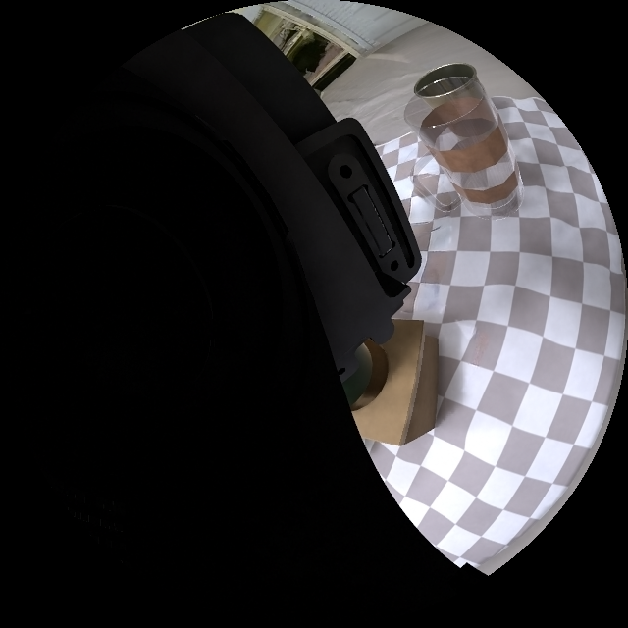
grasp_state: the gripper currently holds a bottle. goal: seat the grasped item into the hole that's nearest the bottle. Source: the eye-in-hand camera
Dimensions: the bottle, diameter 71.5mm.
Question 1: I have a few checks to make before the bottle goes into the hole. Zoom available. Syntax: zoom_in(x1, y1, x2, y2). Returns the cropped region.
zoom_in(260, 310, 420, 470)
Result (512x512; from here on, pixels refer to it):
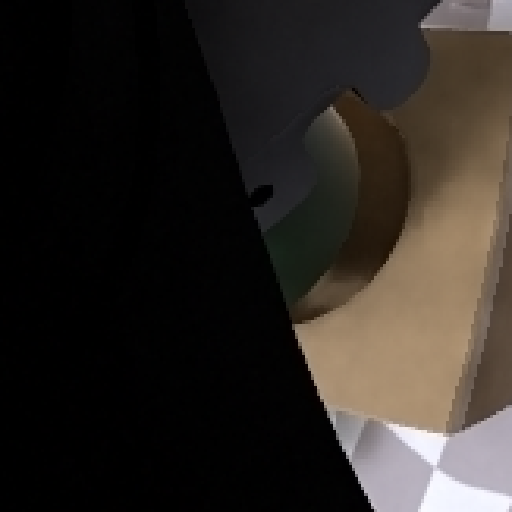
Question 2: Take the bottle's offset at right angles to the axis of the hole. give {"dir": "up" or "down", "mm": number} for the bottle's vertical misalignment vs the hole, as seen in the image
{"dir": "down", "mm": 3.7}
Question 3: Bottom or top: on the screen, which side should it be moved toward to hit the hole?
top
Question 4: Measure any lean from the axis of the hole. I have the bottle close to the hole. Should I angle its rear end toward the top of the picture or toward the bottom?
Bottom
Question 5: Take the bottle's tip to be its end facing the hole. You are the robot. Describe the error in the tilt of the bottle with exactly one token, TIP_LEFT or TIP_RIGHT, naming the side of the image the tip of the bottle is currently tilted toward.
TIP_RIGHT
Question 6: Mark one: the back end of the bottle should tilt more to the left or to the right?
right
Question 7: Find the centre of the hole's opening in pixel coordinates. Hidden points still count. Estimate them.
[275, 192]
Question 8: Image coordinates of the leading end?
[228, 203]
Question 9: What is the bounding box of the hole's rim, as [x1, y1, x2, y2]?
[155, 69, 411, 327]
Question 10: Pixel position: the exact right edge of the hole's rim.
[410, 162]
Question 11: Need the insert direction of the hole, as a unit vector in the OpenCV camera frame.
[0.47, 0.51, 0.72]
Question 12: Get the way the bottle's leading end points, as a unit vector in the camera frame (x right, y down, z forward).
[0.55, 0.60, 0.57]
